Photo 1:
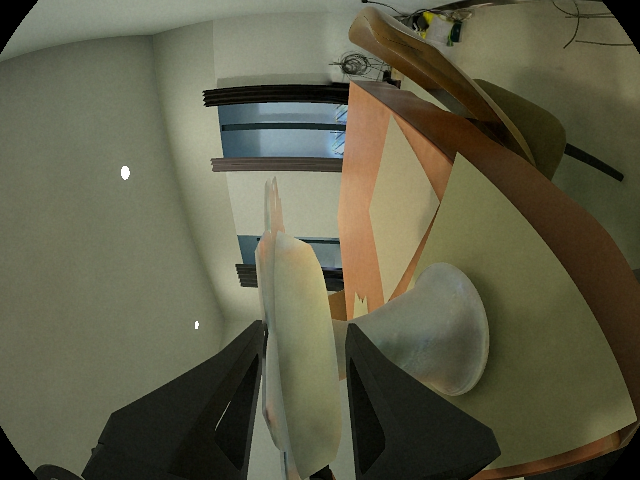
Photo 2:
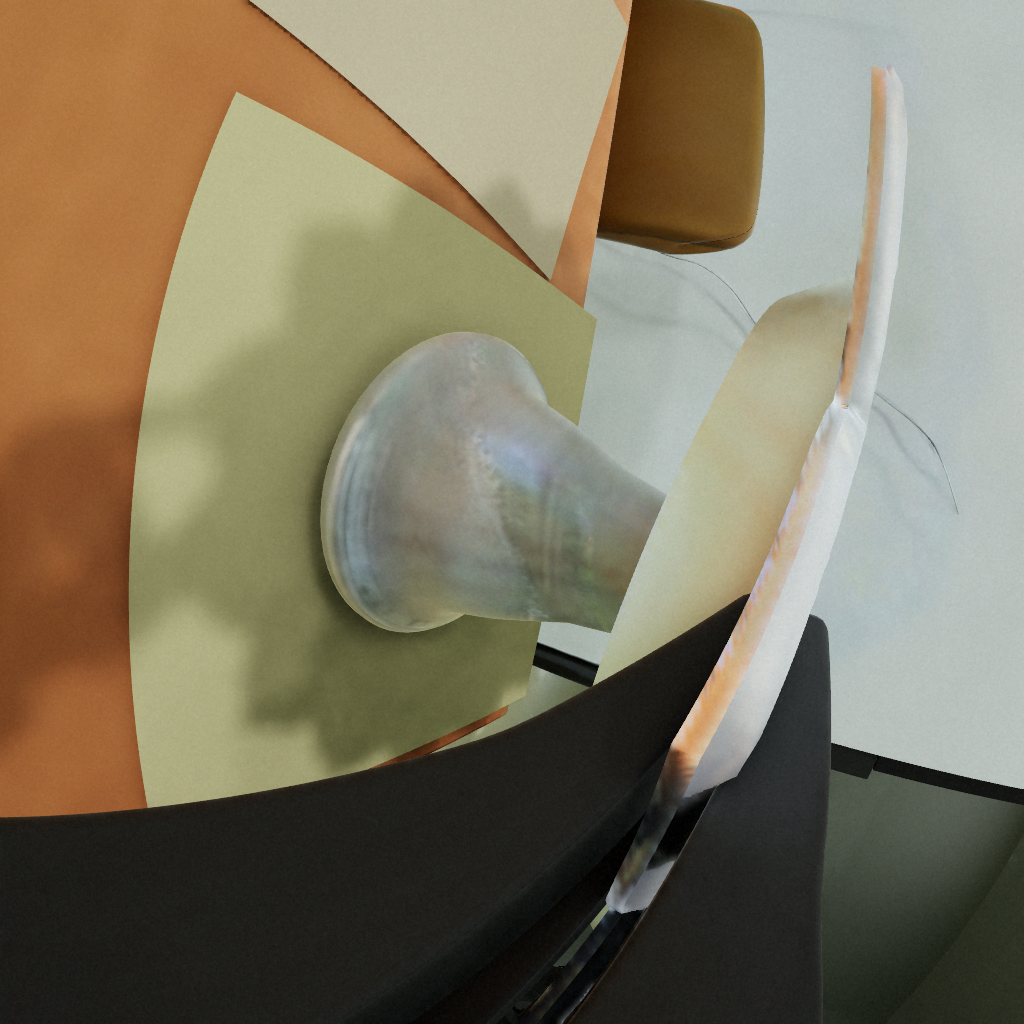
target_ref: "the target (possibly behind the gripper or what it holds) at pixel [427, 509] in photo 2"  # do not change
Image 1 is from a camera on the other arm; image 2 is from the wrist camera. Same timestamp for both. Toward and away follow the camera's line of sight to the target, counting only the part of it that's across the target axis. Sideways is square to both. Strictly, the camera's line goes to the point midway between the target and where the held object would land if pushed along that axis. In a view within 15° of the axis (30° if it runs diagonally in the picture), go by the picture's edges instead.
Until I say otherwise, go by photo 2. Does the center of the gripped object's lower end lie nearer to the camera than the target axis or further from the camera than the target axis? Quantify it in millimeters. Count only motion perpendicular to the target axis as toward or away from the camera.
Nearer, 2.8 mm
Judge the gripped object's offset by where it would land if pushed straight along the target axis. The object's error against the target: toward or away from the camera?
Toward
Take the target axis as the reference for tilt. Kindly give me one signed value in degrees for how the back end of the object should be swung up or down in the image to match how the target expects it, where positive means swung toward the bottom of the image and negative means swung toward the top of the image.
-6.9°
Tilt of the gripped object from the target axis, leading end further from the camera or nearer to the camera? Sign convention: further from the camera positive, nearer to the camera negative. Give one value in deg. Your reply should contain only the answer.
0.7
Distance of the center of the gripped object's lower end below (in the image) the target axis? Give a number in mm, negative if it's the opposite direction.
-13.0
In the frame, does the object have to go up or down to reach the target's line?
It has to go down in the frame.
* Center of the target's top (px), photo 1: (459, 338)
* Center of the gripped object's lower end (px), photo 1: (445, 329)
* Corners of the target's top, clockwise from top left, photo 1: (456, 150), (637, 421), (428, 474), (397, 307)
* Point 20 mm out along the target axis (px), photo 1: (442, 340)
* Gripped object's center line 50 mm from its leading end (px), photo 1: (402, 339)
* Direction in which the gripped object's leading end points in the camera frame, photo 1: [0.99, -0.07, 0.11]
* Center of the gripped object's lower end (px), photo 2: (449, 486)
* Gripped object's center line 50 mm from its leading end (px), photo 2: (537, 522)
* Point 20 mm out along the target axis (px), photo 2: (459, 518)
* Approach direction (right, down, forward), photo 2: [-0.82, -0.20, 0.54]
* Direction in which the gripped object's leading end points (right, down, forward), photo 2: [-0.78, -0.32, 0.54]
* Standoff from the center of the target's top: 12.4 mm
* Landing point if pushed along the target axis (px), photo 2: (430, 482)
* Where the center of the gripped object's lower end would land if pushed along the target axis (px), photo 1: (455, 328)
